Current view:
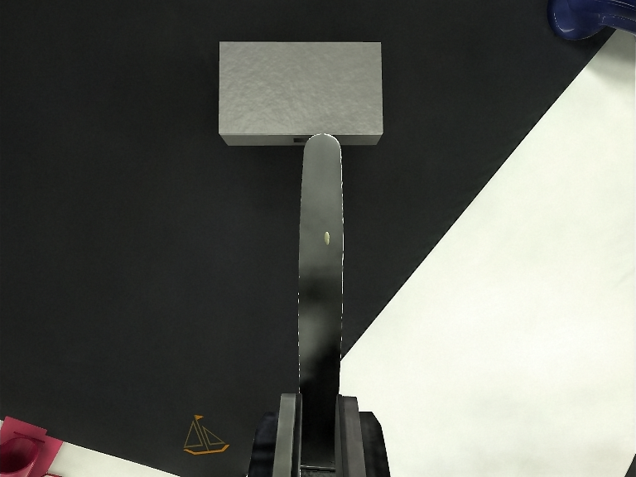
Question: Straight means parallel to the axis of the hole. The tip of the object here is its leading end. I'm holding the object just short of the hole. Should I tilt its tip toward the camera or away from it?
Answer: Away from the camera.

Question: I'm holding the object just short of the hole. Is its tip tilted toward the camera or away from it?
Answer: Toward the camera.

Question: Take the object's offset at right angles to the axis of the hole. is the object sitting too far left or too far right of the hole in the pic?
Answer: too far right

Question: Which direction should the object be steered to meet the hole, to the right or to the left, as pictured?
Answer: It should be steered to the left.

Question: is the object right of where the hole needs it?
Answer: yes

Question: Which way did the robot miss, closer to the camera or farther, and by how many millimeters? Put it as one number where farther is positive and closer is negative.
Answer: -7.9 mm

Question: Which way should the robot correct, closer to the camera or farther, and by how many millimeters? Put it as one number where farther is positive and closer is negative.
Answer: +7.9 mm
